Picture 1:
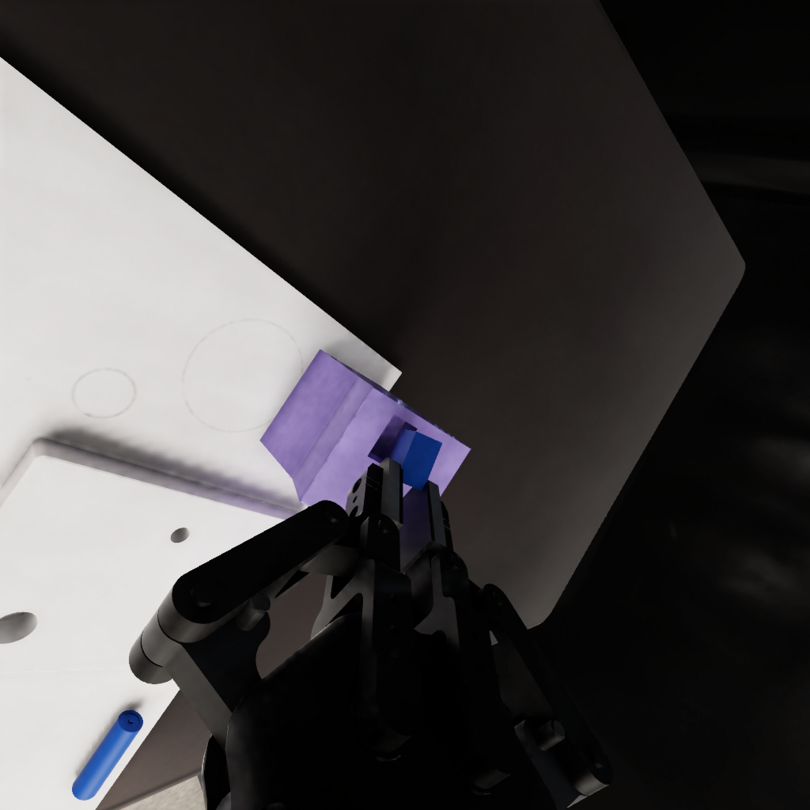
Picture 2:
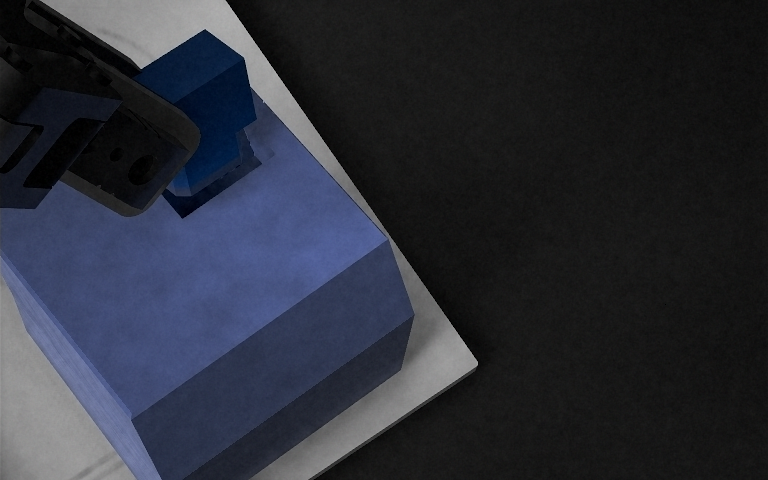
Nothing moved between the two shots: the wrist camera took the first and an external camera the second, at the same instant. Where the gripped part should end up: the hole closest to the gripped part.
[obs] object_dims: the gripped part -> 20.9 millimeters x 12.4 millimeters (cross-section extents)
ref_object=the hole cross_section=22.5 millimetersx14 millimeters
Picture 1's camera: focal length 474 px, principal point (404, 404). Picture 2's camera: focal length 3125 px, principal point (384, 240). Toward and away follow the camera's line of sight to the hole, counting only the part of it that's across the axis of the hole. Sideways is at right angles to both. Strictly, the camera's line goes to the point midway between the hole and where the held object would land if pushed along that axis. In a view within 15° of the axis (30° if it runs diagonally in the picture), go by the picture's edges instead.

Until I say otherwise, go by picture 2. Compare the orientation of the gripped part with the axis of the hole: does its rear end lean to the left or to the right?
Right

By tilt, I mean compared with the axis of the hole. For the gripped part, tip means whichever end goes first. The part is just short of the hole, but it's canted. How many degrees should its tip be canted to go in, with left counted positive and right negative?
-7°

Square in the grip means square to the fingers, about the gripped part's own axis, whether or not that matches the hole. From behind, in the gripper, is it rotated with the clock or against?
against

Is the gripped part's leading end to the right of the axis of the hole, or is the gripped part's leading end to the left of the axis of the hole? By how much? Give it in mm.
1.5 mm left

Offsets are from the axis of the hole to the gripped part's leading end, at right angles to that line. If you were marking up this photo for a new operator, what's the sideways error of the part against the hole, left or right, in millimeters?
Left, 1.5 mm

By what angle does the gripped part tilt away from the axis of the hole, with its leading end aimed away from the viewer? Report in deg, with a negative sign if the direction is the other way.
-10

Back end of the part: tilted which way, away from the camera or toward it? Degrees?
Away from the camera, 10°

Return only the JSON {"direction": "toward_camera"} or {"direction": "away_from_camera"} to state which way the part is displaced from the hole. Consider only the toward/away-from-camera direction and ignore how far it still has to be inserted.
{"direction": "toward_camera"}

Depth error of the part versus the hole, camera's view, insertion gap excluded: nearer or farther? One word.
nearer

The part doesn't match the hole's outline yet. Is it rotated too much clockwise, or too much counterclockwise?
It's rotated too much counterclockwise.

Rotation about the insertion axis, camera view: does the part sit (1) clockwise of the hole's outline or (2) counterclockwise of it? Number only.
2
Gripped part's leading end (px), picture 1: (399, 454)
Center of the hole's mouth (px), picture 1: (392, 442)
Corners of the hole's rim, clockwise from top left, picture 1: (394, 414), (417, 428), (391, 469), (367, 456)
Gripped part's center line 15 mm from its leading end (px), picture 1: (410, 458)
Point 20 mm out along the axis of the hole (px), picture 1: (407, 456)
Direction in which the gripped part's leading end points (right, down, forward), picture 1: [-0.32, -0.01, 0.95]
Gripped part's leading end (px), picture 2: (203, 169)
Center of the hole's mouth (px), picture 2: (210, 164)
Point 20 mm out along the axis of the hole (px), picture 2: (185, 106)
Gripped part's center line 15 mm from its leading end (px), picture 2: (191, 113)
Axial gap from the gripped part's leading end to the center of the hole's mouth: 4.9 mm
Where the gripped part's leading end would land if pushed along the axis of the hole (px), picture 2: (209, 183)
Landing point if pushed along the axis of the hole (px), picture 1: (396, 450)

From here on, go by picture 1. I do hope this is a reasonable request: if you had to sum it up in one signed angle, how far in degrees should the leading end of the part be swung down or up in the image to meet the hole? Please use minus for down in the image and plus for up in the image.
+12°

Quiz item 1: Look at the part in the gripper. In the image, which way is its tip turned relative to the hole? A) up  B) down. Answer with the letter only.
B
